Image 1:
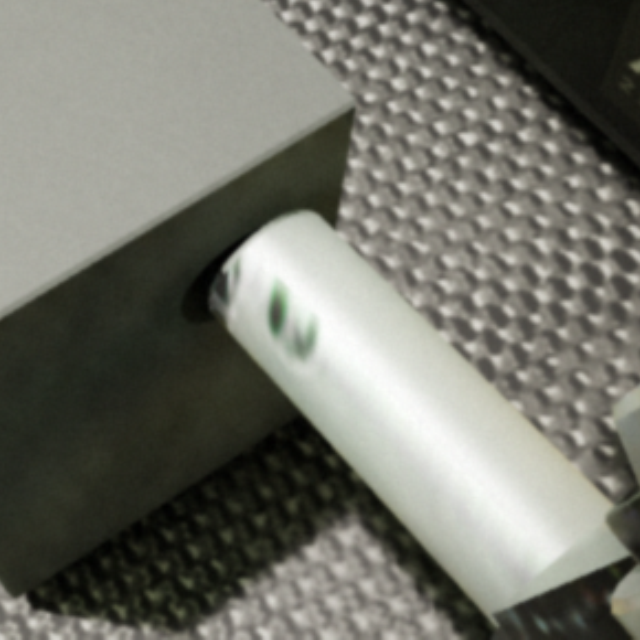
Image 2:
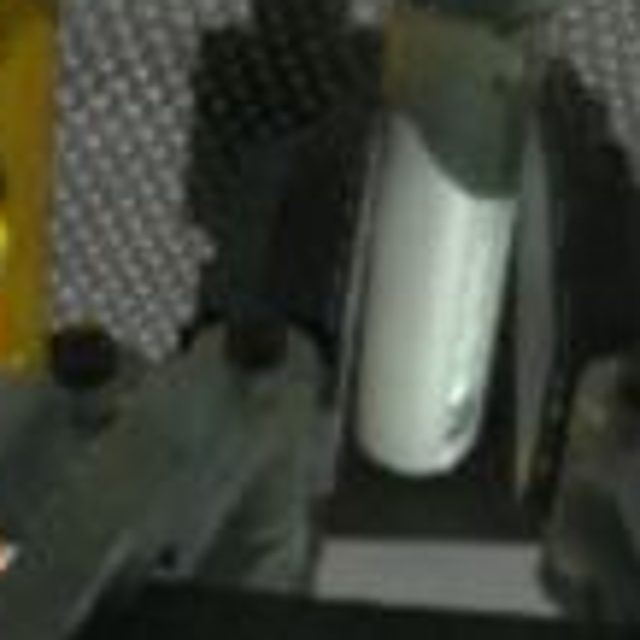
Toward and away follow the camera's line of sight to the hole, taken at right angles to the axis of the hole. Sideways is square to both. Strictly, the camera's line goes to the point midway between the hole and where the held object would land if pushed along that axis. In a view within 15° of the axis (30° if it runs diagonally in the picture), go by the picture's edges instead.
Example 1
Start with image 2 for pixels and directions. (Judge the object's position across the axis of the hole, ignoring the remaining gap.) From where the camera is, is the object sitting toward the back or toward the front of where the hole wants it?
front
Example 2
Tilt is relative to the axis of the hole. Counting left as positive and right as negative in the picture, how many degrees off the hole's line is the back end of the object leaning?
5°
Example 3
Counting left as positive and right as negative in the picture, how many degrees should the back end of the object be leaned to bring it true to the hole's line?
-5°
